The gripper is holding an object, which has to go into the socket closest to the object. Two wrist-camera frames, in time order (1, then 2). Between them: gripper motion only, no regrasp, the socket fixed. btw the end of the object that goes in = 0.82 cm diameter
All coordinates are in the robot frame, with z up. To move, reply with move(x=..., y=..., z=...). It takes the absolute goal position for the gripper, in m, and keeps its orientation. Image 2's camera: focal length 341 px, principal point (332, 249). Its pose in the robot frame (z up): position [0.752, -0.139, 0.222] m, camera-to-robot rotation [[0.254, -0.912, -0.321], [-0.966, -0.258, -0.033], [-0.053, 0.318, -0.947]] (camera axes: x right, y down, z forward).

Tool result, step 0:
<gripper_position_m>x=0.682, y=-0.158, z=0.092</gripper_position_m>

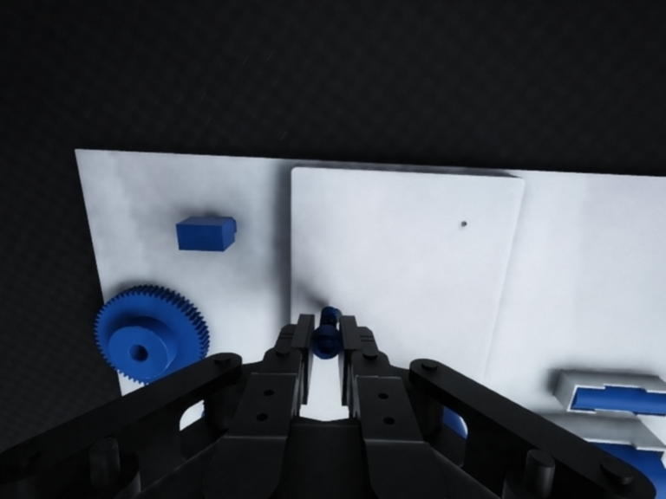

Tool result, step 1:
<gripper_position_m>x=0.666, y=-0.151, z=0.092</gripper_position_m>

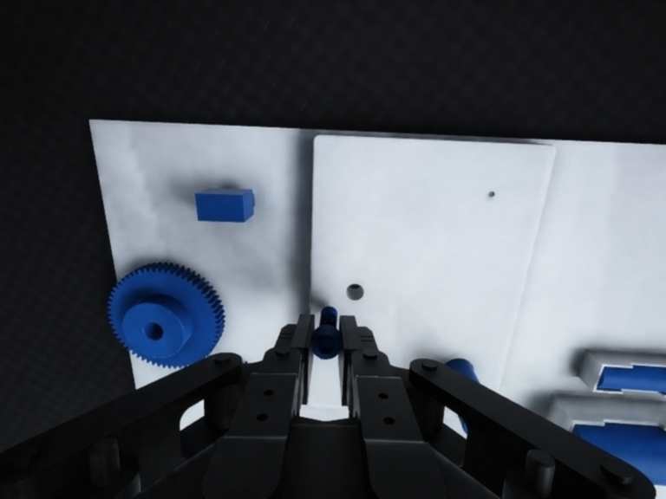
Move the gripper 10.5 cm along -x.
move(x=0.561, y=-0.151, z=0.092)
